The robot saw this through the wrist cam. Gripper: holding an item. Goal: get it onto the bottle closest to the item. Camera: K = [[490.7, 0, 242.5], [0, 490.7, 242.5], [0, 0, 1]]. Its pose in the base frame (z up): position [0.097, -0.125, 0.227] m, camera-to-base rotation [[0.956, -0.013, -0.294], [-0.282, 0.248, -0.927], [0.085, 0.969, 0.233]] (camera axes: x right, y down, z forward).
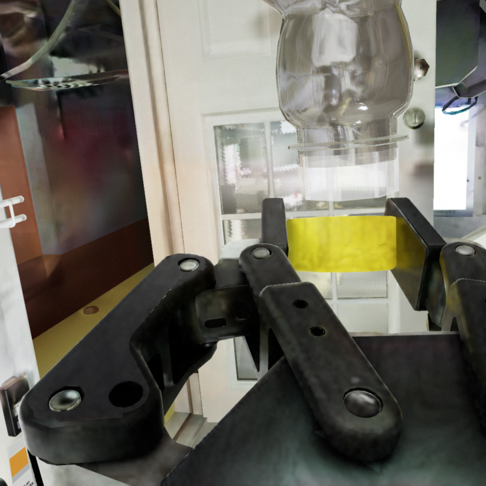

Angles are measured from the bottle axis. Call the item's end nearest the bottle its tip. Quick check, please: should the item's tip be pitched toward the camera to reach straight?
Yes
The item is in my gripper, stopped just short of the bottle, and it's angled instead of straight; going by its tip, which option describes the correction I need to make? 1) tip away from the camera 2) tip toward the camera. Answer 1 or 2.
2
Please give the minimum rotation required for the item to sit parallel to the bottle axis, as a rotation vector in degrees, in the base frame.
[14, 0, 0]
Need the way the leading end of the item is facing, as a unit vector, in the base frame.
[-0.01, -0.24, -0.97]
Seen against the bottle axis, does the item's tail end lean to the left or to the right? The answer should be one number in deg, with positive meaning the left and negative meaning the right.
1
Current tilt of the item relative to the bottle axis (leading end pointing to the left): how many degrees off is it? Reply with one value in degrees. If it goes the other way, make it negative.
-1
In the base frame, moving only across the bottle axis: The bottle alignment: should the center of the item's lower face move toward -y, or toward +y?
+y
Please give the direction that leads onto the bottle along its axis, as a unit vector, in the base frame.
[0.00, 0.00, -1.00]
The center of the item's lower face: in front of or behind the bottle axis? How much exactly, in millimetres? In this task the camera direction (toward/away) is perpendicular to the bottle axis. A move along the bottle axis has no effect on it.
6.8 mm behind
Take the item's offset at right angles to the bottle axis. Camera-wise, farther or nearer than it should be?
Farther
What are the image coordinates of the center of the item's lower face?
(339, 218)
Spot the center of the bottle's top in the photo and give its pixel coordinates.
(348, 193)
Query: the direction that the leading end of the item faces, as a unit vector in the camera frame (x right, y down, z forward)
[-0.02, -1.00, -0.01]
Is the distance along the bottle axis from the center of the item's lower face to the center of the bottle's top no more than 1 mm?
no
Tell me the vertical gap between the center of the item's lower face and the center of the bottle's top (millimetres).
8.9
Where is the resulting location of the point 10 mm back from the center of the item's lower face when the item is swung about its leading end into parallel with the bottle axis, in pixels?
(341, 248)
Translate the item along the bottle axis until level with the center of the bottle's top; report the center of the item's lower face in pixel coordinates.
(338, 190)
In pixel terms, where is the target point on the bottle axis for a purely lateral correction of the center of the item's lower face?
(349, 222)
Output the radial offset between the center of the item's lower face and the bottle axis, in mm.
7.3
